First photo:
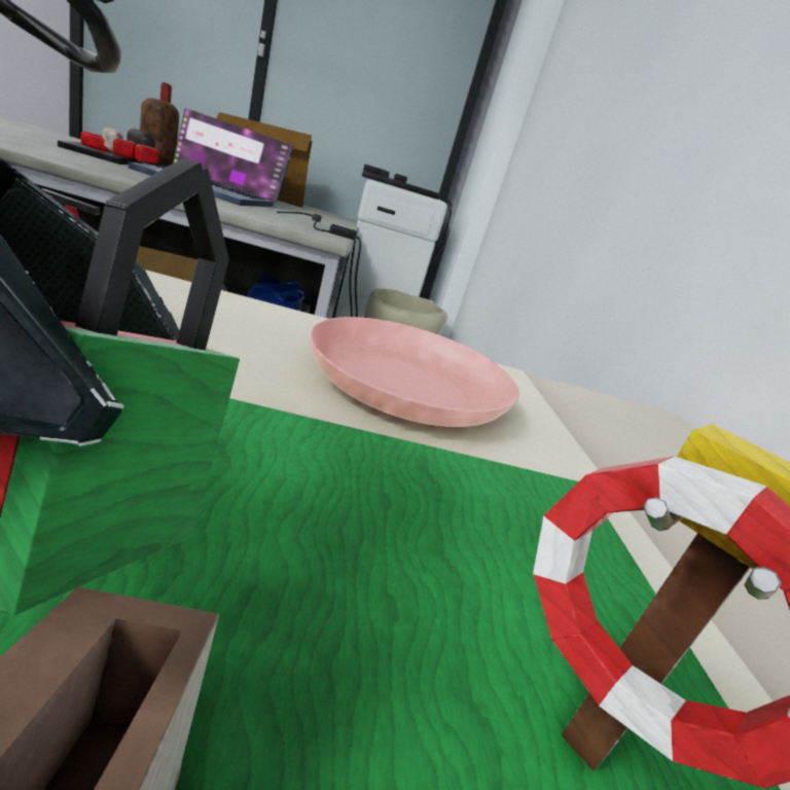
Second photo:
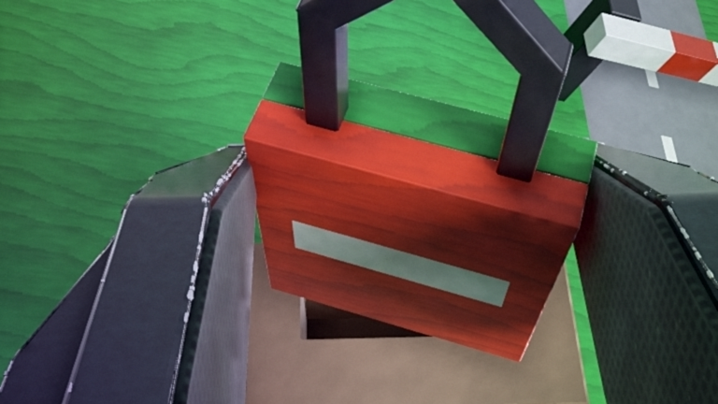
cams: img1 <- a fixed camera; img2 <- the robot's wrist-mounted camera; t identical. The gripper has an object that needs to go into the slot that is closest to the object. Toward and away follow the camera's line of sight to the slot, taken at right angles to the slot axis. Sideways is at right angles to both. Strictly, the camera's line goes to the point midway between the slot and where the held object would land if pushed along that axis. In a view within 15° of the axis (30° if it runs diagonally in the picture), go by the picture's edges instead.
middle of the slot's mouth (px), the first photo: (104, 690)
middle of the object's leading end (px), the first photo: (95, 555)
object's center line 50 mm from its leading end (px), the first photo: (167, 269)
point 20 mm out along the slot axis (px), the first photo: (131, 577)
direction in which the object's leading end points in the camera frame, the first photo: [-0.27, 0.96, 0.05]
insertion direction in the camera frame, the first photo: [-0.26, 0.96, 0.06]
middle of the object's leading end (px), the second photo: (403, 289)
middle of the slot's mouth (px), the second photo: (413, 300)
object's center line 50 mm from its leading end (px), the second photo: (428, 67)
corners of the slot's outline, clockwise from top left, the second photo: (300, 268), (521, 263), (531, 334), (300, 339)
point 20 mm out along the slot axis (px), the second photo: (421, 246)
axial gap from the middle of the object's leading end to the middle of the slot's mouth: 20.8 mm
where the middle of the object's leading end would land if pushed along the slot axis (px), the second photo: (397, 342)
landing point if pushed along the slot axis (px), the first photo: (67, 669)
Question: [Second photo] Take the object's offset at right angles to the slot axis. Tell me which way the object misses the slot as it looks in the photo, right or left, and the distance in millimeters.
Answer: Left, 1.9 millimeters
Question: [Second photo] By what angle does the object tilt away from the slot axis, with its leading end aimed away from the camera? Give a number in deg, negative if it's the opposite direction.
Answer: -1
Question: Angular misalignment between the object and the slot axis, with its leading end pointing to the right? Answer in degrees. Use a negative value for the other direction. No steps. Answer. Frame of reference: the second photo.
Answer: 0
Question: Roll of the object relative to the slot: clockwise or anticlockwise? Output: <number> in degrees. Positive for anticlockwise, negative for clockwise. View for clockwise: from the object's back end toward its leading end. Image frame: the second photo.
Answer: -19
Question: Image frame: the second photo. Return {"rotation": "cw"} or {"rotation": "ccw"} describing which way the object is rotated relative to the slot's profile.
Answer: {"rotation": "cw"}
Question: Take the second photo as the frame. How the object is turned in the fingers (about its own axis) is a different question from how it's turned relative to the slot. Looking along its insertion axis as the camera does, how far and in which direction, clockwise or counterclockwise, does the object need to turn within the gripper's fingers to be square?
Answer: It needs to turn 19° counterclockwise in the fingers.
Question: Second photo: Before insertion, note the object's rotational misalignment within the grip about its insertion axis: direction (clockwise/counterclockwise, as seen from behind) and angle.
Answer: Clockwise, 19°
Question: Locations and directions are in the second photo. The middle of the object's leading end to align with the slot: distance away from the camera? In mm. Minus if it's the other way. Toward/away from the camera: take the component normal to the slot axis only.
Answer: 8.1
